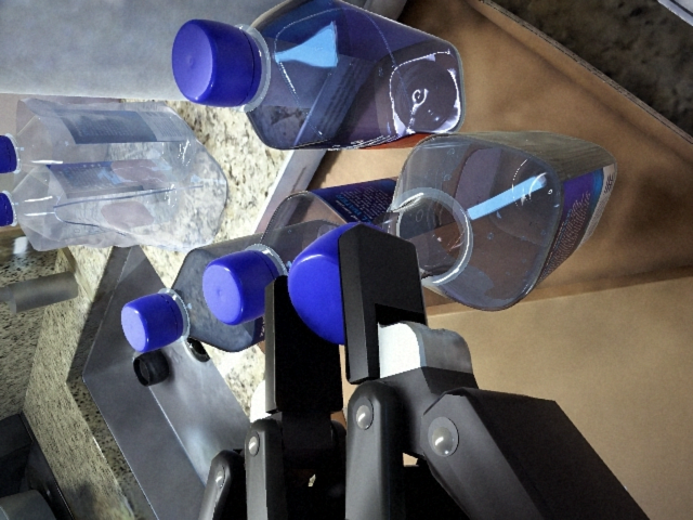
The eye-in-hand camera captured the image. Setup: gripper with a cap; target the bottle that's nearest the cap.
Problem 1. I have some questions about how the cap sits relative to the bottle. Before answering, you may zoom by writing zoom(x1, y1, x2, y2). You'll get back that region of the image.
zoom(290, 180, 450, 340)
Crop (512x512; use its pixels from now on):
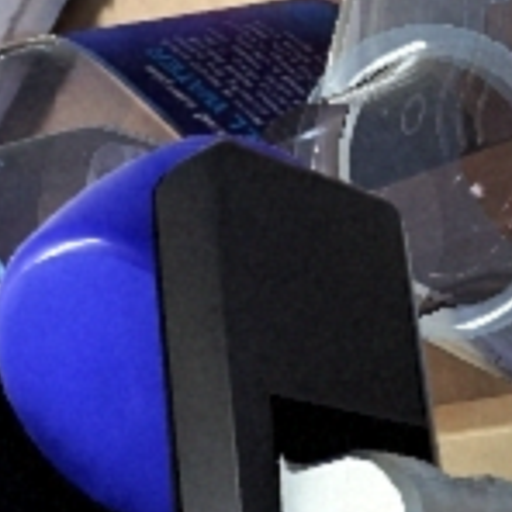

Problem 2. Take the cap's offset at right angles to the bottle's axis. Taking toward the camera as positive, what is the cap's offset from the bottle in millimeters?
-6.0 mm

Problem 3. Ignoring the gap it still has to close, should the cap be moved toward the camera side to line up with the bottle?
Yes

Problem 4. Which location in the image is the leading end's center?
(251, 276)

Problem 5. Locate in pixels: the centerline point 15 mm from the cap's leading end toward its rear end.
(164, 352)

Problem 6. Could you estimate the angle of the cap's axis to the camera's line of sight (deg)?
41

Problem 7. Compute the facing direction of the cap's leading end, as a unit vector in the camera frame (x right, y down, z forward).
[0.53, -0.42, 0.74]

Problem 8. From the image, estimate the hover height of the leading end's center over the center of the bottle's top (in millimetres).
7.2

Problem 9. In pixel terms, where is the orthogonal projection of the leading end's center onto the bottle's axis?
(291, 238)

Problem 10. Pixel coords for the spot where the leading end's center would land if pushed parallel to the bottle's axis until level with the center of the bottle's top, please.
(293, 259)

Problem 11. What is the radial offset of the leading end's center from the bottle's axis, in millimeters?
6.3

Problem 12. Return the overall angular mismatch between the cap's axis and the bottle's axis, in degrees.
12
